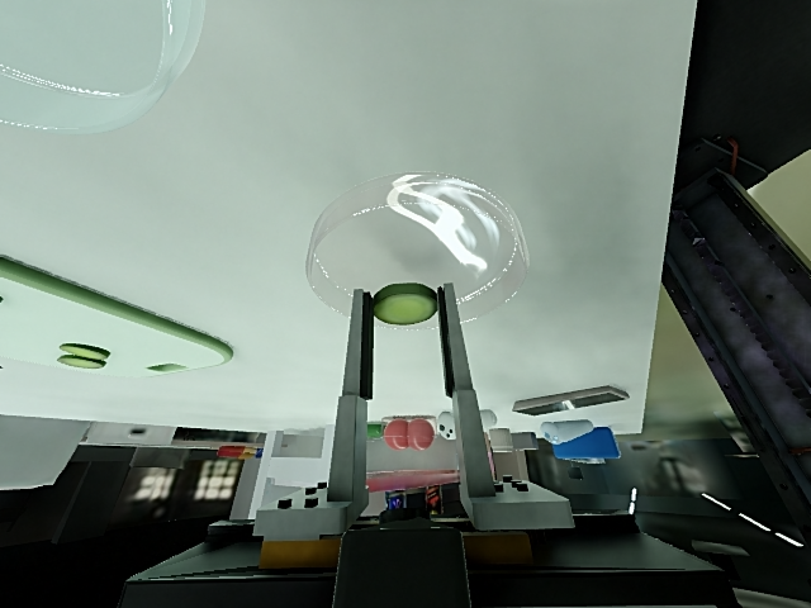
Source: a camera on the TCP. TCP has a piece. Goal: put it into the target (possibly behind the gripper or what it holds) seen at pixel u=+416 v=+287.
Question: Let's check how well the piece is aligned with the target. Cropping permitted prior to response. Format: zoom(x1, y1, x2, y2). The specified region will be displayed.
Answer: zoom(220, 30, 690, 500)
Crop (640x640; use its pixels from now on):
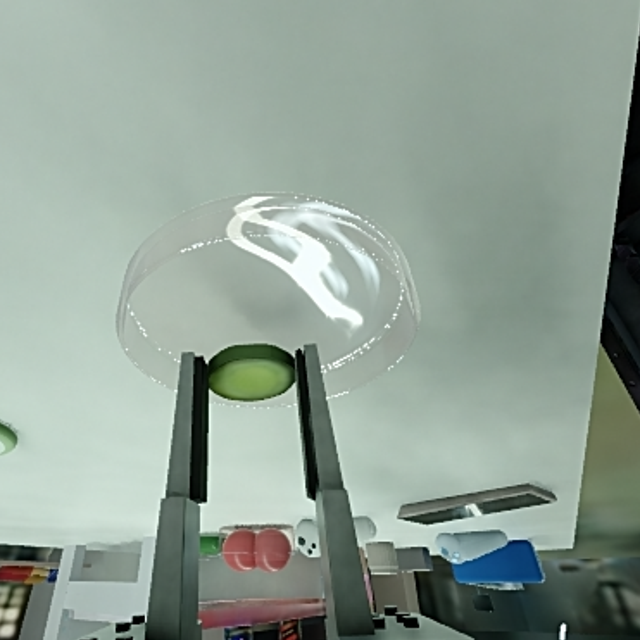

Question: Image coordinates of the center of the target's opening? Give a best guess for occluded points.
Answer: (266, 349)

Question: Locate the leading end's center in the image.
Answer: (251, 368)

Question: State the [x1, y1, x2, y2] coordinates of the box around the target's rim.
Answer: [122, 238, 414, 406]

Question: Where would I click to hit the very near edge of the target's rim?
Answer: (268, 237)

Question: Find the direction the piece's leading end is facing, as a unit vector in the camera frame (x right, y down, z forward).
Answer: [-0.03, -0.85, 0.52]

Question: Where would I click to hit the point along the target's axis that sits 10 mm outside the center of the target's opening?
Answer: (267, 373)

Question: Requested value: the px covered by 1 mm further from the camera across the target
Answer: 1.5

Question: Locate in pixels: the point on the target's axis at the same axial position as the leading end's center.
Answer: (267, 367)

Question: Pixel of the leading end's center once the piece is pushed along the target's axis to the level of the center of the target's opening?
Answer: (251, 350)

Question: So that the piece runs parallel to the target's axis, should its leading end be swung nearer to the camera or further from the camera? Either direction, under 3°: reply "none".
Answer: none

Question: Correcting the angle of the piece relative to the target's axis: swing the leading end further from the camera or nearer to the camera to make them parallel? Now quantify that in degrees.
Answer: 2° nearer

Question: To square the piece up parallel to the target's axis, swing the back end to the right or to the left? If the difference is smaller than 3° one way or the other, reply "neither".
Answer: neither

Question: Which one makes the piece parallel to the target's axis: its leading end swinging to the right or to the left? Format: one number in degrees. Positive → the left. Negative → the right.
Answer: -2
